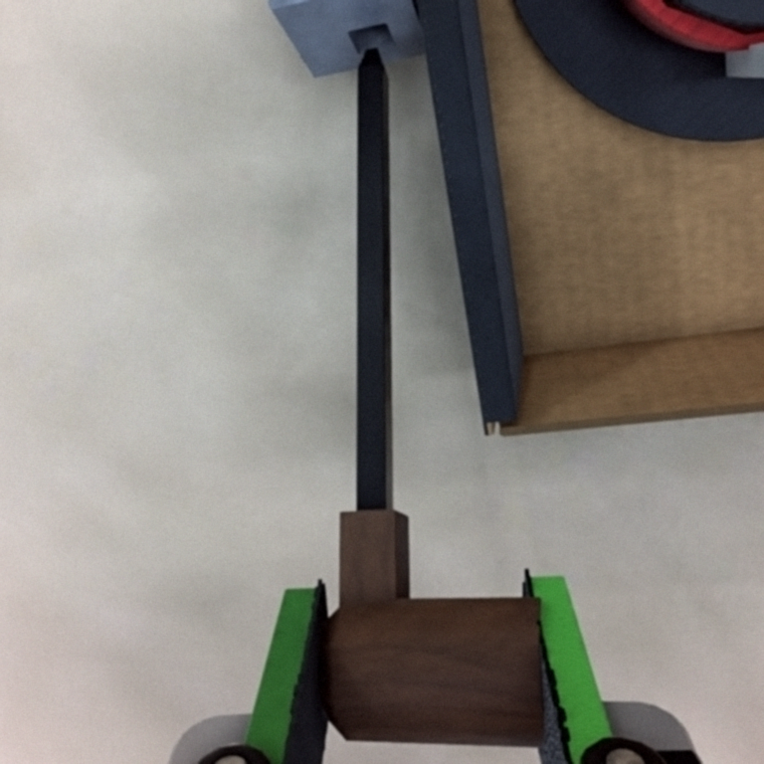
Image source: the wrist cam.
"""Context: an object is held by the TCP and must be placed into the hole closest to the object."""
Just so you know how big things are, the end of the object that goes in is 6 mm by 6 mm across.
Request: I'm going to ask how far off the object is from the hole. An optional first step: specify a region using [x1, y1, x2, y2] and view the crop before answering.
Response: [250, 0, 480, 230]
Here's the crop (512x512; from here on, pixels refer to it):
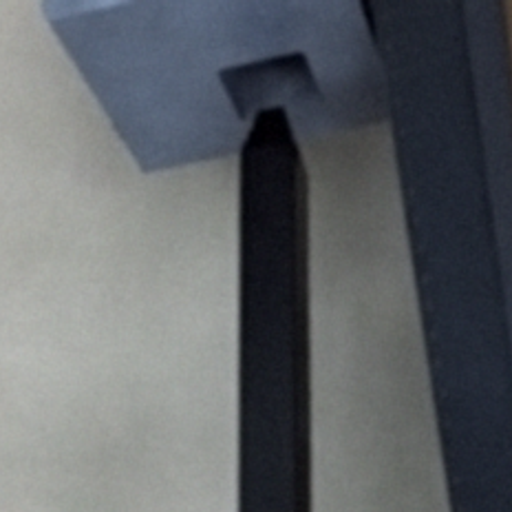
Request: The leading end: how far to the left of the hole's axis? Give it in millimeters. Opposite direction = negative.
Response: 0.0
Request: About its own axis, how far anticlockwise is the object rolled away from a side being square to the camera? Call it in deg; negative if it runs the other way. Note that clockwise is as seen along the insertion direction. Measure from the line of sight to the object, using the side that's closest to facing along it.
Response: 16
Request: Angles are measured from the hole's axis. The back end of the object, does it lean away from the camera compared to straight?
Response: No
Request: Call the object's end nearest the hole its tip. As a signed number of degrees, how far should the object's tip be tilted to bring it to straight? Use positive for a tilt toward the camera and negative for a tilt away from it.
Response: +6°
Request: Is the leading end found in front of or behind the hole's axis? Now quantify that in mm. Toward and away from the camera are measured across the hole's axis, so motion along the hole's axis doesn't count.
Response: Behind, 2.4 mm
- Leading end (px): [273, 115]
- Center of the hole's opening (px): [271, 86]
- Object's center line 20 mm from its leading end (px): [274, 283]
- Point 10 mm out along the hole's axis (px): [278, 175]
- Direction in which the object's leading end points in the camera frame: [-0.01, -0.96, 0.28]
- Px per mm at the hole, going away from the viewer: 5.9
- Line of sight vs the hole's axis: 56 deg
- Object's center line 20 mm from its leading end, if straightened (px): [287, 293]
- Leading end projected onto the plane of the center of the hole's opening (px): [272, 100]
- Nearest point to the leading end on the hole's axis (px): [272, 101]
